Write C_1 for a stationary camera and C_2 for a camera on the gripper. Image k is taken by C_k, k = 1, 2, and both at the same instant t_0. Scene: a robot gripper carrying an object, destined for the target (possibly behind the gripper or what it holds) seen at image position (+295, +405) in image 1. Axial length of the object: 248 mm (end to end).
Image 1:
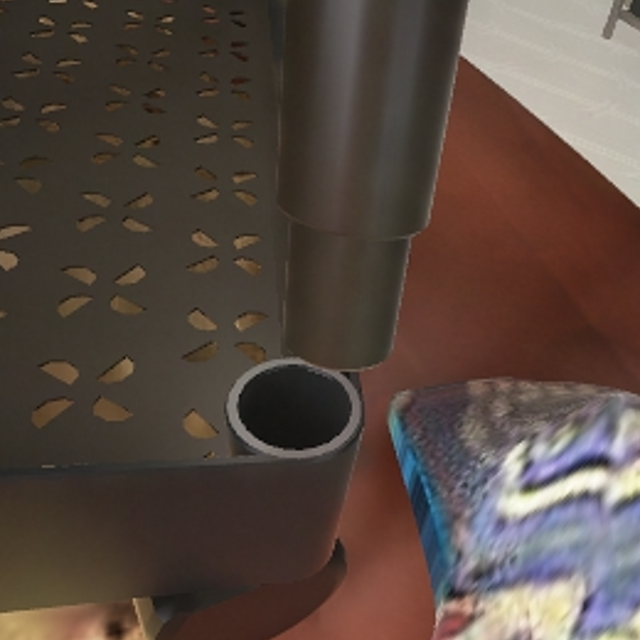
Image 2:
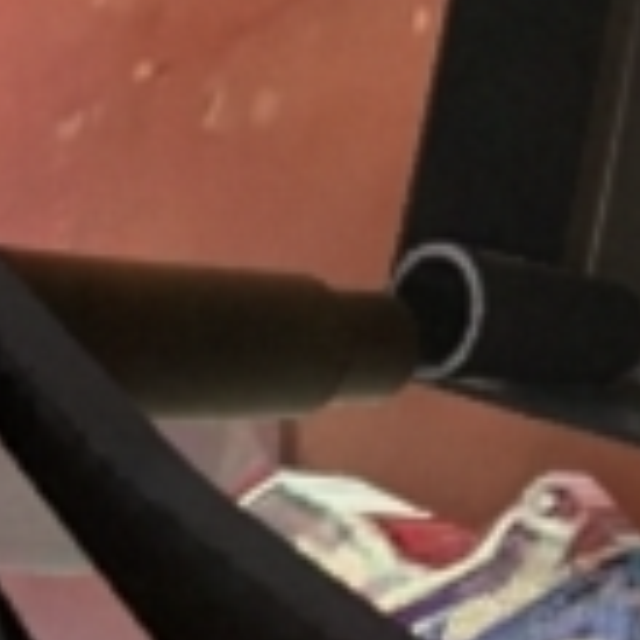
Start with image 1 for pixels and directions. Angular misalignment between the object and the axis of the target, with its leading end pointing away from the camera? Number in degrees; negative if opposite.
-14

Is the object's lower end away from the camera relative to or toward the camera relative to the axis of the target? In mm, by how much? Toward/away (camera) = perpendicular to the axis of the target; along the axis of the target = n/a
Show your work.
Image 1: leading end at (338, 344), target at (295, 405)
Image 2: leading end at (375, 346), target at (430, 312)
Let g be the gap along the axis, d the offset away from image 1's camera, and s the offset to the right in image 1
s ≈ 4.6 mm
In image 1 it looks 7.9 mm out along the axis: 0.64 g + 0.76 d - 0.03 s = 7.9
In image 2 it looks 5.8 mm out along the axis: 0.71 g - 0.69 d + 0.16 s = 5.8
Solving: g = 9.6 mm, d = 2.5 mm
So: Away, 2.5 mm
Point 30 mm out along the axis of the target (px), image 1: (308, 208)
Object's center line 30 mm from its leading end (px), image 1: (368, 85)
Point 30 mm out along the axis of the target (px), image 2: (243, 282)
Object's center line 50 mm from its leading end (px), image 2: (90, 339)
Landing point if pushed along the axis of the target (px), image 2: (431, 353)
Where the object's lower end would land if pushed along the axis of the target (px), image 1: (331, 394)
